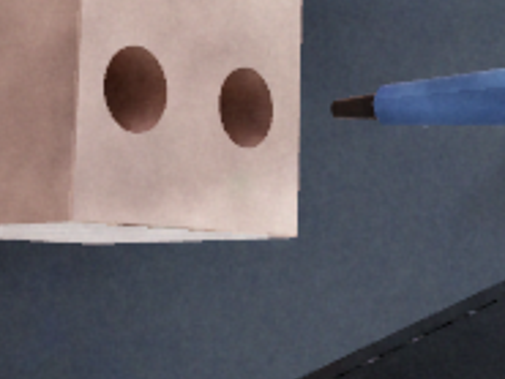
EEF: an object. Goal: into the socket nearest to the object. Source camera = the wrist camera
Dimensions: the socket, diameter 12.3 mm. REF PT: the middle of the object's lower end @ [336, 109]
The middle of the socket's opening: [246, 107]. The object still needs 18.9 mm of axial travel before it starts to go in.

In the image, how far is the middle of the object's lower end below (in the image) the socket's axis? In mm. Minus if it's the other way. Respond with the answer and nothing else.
1.5
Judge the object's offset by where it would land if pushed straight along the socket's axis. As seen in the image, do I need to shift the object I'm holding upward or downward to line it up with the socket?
upward
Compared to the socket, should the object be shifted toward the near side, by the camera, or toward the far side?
Toward the far side, 2.4 mm.
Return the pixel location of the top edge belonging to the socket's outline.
[242, 67]
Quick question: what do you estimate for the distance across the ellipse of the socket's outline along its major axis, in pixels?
81 px
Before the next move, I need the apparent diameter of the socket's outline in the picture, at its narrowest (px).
54 px
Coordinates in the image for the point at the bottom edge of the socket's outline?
[250, 148]
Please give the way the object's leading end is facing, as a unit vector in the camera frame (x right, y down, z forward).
[-0.81, 0.09, 0.58]
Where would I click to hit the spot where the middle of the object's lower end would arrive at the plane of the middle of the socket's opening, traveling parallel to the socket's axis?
[236, 118]
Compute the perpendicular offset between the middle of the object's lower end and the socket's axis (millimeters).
2.8 mm
